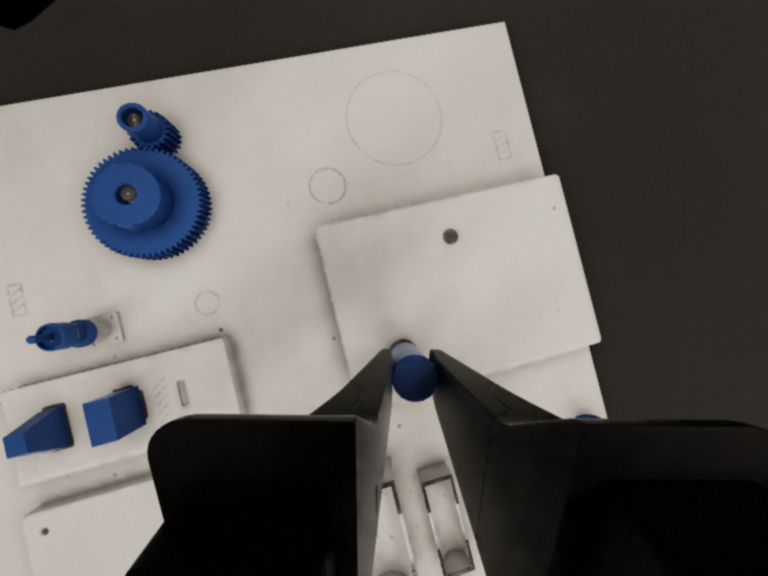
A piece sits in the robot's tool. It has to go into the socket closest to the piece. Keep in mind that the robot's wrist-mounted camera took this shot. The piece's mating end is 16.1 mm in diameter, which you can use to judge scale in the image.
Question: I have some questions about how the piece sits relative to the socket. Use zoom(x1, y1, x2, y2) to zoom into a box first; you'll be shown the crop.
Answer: zoom(350, 310, 460, 420)
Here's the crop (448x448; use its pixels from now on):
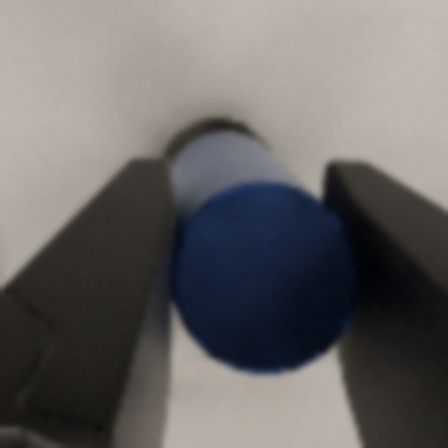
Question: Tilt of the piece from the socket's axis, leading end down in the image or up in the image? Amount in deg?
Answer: Down, 5°
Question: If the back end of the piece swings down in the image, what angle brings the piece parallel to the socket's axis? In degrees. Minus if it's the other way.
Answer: 5
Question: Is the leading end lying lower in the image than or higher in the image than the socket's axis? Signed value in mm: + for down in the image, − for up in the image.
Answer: 0
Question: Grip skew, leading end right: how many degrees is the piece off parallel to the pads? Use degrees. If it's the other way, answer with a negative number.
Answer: 1
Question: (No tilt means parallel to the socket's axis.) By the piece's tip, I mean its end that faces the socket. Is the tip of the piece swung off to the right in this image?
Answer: Yes.
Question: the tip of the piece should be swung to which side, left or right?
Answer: left
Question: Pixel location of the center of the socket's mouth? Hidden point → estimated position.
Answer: [217, 179]
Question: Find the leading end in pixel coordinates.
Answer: [225, 192]
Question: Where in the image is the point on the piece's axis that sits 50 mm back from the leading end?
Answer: [265, 276]
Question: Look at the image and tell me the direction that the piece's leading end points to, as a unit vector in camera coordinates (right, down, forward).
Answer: [0.02, 0.12, 0.99]
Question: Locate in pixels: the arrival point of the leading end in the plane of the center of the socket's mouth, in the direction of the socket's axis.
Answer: [217, 180]
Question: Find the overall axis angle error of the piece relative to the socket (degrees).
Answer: 7°
